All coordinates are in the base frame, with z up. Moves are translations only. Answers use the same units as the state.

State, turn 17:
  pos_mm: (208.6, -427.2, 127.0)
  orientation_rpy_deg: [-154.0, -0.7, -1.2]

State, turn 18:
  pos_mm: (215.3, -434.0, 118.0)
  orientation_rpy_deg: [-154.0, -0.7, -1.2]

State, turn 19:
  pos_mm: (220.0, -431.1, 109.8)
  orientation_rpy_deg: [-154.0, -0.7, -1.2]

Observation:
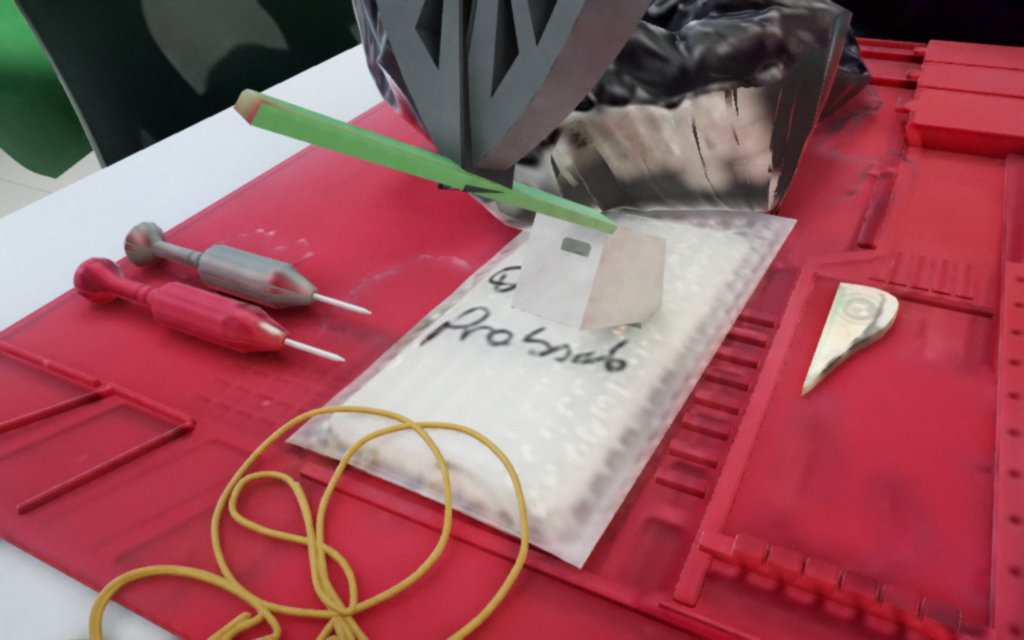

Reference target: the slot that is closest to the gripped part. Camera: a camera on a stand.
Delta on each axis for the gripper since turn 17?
(11.4, -3.9, -17.2)

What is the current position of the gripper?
(220.0, -431.1, 109.8)

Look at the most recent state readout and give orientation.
[-154.0, -0.7, -1.2]
